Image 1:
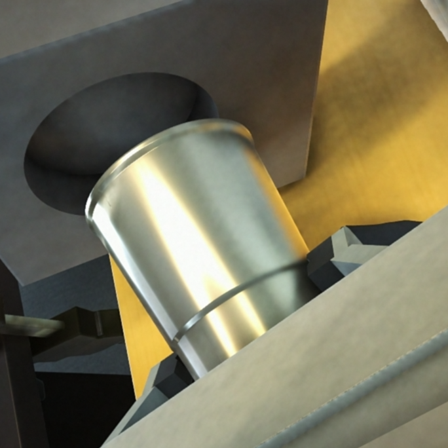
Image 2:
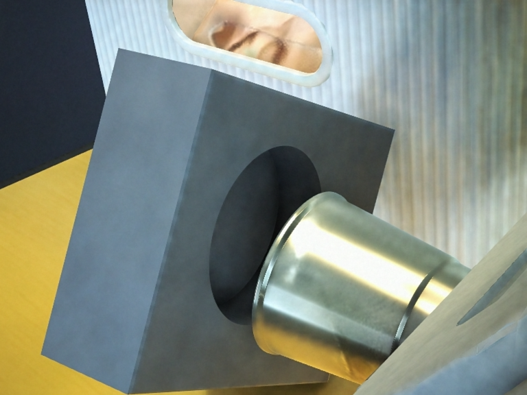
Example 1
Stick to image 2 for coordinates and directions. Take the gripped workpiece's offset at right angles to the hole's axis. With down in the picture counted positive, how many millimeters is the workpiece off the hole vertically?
8.9 mm
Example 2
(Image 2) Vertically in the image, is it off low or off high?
Low
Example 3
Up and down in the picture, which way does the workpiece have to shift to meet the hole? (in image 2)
Up
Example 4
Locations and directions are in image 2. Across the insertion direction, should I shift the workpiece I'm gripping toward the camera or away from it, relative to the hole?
I should shift it toward the camera.
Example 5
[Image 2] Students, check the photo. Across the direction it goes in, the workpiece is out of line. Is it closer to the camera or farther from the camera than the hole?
Farther
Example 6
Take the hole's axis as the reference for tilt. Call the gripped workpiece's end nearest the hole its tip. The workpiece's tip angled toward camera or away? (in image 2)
toward
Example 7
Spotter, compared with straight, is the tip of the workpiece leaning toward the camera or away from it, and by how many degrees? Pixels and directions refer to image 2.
Toward the camera, 5.8°
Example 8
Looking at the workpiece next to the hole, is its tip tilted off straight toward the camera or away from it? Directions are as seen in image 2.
Its tip is tilted off toward the camera.
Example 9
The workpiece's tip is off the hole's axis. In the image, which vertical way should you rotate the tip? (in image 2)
Down
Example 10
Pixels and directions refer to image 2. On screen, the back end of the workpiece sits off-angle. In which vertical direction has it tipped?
Down
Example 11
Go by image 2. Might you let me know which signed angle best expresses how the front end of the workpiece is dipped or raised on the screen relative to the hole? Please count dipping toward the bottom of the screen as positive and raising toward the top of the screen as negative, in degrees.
-4.8°
